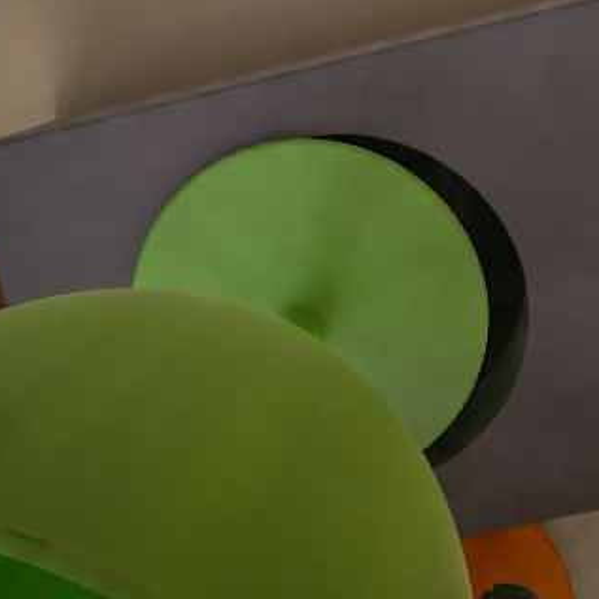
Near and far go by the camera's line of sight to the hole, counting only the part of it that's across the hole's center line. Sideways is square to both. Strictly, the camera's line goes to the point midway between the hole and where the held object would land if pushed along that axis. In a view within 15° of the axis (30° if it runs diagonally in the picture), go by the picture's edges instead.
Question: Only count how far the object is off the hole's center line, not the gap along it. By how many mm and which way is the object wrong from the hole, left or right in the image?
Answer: 6.8 mm left

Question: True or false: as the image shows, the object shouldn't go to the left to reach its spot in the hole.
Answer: True

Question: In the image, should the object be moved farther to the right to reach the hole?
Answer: Yes
